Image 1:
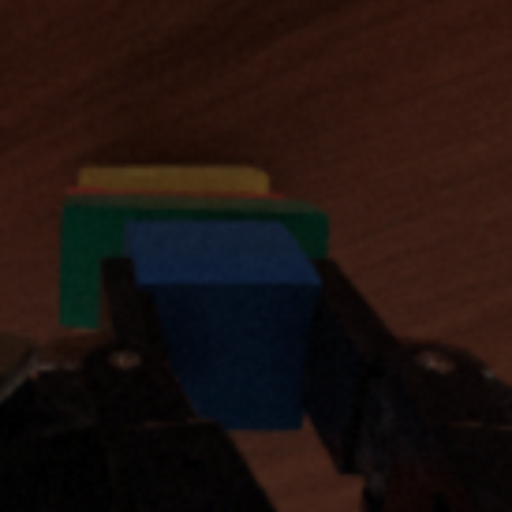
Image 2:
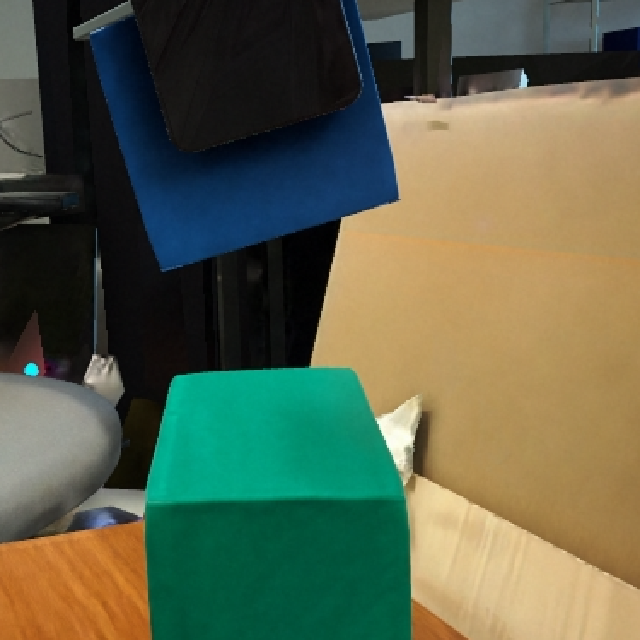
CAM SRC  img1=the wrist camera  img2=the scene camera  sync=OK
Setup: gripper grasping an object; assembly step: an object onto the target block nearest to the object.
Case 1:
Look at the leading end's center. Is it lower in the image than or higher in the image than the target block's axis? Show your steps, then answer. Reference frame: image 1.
Leading end at (197, 288), target block at (190, 271)
Gap along the axis ≈ 26.9 mm
Pushed straight on, it lands at (184, 264)
Its miss has a component of 7.1 px toward the top of the picture
Scale that way ≈ 4.34 px/mm
Offset = 7.1 / 4.34 = 1.6 mm
=> higher

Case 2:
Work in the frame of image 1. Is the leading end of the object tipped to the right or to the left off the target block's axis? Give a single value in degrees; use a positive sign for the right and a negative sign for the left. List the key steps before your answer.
Leading end at (197, 288)
20 mm back along its center line: (215, 336)
If it were straight, that would be at (208, 310)
The difference has a component of 8.7 px to the right
At about 5.78 px/mm, that's 8.7 / 5.78 = 1.5 mm
Its rear end leans asin(1.5 / 20) = 4° that way, so its leading end points to the left
=> -4

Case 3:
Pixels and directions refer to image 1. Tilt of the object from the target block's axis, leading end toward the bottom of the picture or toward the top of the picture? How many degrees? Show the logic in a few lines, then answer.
Leading end at (197, 288)
20 mm back along its center line: (215, 336)
If it were straight, that would be at (208, 310)
The difference has a component of 26.0 px toward the bottom of the picture
At about 5.5 px/mm, that's 26.0 / 5.5 = 4.7 mm
Its rear end leans asin(4.7 / 20) = 14° that way, so its leading end points toward the top of the picture
=> up, 14°

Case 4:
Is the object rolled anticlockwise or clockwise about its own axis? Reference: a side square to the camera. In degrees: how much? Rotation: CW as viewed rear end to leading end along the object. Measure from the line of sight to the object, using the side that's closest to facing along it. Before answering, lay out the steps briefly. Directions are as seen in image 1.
Across its leading end, its midline runs from (120, 287) to (274, 288)
Square to the camera, that would run from (125, 314) to (271, 260)
So it's rolled about 23° clockwise
=> clockwise, 23°
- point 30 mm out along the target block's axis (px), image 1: (205, 299)
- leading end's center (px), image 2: (272, 215)
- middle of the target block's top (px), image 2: (266, 419)
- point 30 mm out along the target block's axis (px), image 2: (258, 192)
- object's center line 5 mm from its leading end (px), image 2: (261, 178)
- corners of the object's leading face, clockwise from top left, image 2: (169, 228), (368, 166), (404, 199), (159, 273)
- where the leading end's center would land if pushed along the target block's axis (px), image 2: (278, 416)

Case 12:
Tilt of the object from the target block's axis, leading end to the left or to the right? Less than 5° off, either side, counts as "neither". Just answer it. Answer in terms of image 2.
right

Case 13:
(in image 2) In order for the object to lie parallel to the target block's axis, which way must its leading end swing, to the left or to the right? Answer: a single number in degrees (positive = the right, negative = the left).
-14
